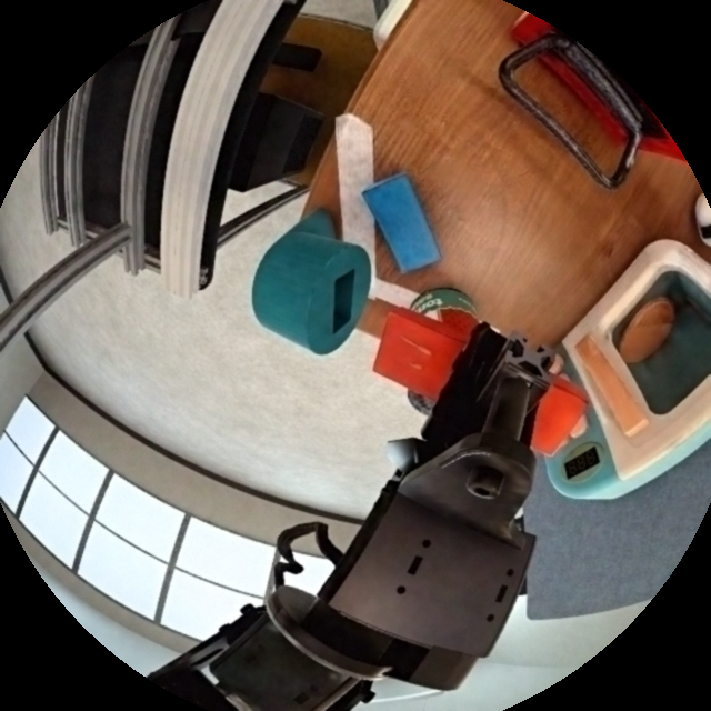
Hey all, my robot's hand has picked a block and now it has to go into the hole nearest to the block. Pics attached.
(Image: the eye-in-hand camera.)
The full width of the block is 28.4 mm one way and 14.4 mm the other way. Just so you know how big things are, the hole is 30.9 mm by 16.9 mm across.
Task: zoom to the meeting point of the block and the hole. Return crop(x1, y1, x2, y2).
crop(270, 120, 650, 500)
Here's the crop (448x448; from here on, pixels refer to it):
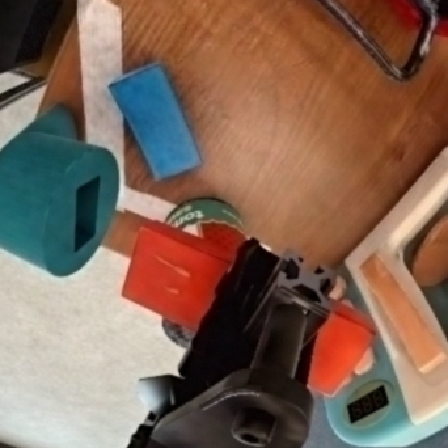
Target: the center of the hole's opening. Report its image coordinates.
(86, 214)
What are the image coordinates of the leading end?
(137, 257)
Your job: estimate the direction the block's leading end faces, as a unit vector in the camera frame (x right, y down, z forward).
[-0.84, -0.40, 0.37]
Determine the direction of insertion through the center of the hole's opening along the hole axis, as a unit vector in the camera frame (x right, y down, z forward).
[-0.85, -0.40, 0.34]
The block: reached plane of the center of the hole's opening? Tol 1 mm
no
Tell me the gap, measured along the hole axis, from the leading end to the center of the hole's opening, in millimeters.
28.9 mm
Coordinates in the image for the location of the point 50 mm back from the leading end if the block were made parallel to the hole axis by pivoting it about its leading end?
(263, 313)
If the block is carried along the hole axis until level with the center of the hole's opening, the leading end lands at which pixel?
(73, 230)
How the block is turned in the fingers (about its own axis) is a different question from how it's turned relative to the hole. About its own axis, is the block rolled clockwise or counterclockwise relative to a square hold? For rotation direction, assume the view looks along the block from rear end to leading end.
clockwise
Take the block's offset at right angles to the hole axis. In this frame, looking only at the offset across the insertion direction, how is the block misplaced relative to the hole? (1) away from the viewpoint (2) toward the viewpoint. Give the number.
2
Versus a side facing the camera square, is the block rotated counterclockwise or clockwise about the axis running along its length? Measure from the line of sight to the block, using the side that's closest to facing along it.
counterclockwise
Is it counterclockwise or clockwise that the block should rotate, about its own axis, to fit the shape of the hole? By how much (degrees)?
counterclockwise, 17.0°
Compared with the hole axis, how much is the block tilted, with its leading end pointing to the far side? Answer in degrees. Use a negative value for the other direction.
2.1
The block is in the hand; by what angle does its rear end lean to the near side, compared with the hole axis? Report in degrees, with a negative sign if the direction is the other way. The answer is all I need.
2.1
